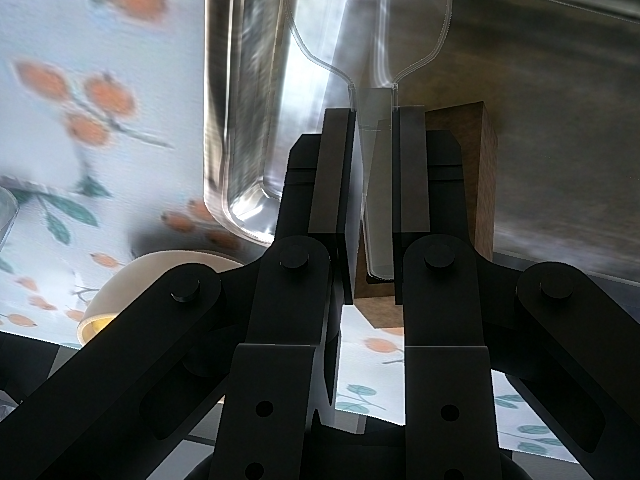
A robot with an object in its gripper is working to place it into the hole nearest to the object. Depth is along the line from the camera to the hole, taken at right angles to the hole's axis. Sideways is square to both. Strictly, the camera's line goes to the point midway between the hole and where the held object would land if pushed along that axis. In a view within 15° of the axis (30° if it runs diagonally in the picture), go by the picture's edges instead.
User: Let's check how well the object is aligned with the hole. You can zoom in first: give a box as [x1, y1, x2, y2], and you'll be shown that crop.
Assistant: [310, 190, 460, 340]
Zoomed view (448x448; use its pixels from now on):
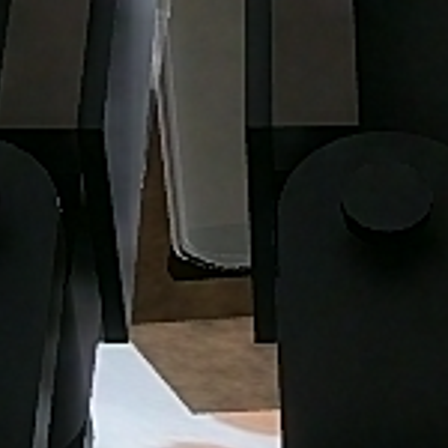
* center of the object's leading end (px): (229, 265)
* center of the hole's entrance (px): (237, 249)
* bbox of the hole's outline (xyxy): [164, 216, 310, 282]
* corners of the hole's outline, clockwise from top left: (172, 229), (310, 216), (304, 271), (164, 282)
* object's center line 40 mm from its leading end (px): (214, 52)
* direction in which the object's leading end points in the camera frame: [0.11, 0.50, 0.86]
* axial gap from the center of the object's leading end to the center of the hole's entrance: 3 mm
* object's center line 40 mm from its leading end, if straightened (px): (64, 43)
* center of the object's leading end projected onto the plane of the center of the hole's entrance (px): (239, 278)
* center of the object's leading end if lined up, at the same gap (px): (227, 236)
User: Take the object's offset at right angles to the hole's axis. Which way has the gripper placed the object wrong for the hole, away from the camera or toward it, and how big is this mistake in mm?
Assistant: Toward the camera, 3 mm.
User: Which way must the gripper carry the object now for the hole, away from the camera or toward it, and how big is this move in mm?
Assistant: Away from the camera, 3 mm.
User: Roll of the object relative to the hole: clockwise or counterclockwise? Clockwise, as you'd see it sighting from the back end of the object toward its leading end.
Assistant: counterclockwise
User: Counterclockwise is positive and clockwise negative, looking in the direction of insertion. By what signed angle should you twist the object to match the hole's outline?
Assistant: -3°
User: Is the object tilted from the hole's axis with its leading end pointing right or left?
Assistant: left
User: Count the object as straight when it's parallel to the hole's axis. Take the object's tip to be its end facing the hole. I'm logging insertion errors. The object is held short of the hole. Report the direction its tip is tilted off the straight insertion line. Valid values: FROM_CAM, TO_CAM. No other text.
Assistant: FROM_CAM
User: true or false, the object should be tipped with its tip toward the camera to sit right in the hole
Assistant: true
